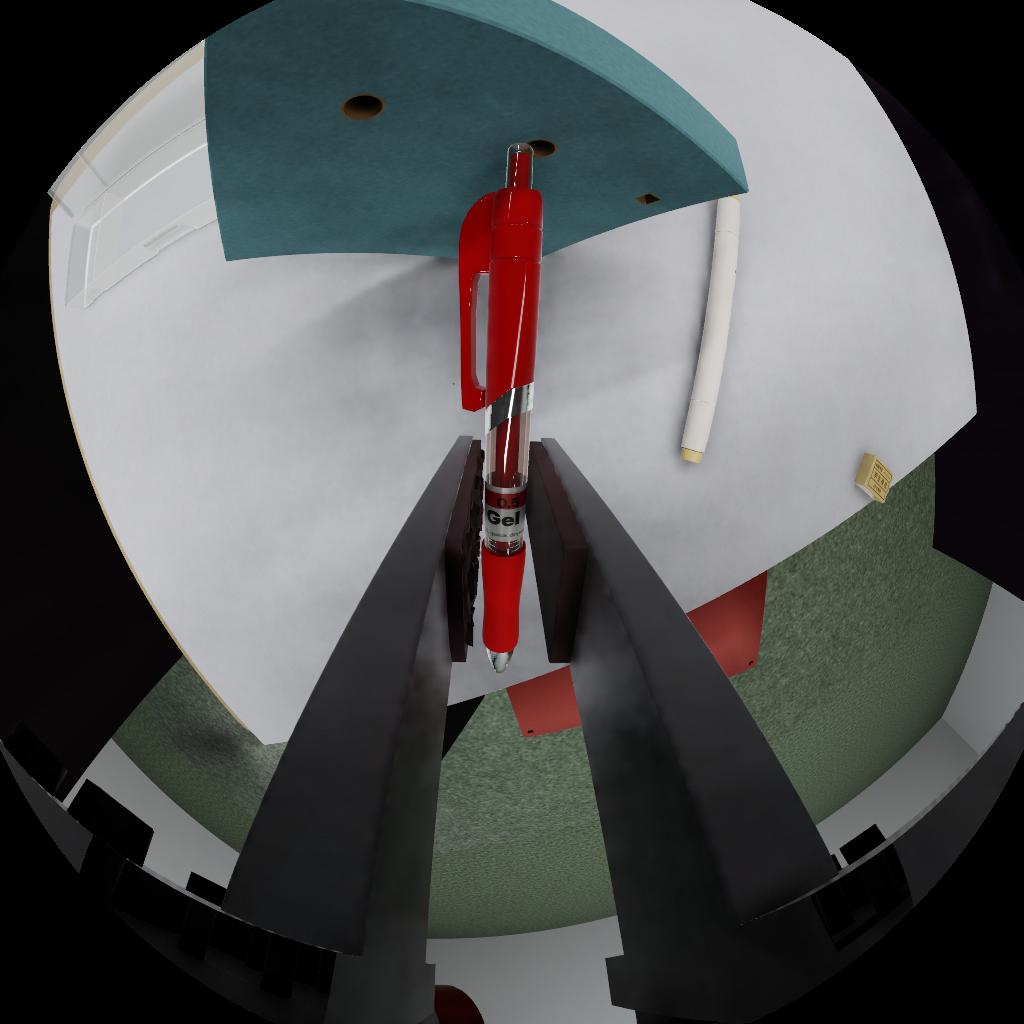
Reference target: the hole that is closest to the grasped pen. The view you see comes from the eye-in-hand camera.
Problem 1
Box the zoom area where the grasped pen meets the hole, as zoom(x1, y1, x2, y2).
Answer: zoom(440, 80, 610, 250)
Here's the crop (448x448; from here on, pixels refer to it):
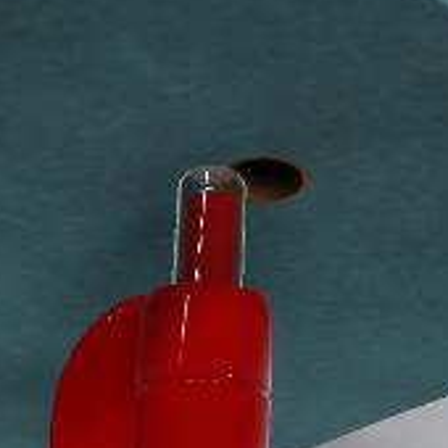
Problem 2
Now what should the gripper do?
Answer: Tilt the grasped pen's rear end 6° to the right and 12° nearer to the camera, pivoting on its leading end. Shift the grasped pen 3.7 mm to the right and 4.0 mm further from the camera. Then guide it straight in.
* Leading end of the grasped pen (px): (213, 172)
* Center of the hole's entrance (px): (260, 181)
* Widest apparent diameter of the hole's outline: 86 px
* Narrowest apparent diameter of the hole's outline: 43 px
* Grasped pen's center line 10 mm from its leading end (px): (208, 276)
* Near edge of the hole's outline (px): (259, 159)
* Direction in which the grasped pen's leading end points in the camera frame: [0.04, -0.87, -0.50]
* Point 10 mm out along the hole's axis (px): (269, 271)
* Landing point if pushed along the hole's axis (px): (211, 158)
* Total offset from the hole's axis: 5.5 mm
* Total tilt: 13°
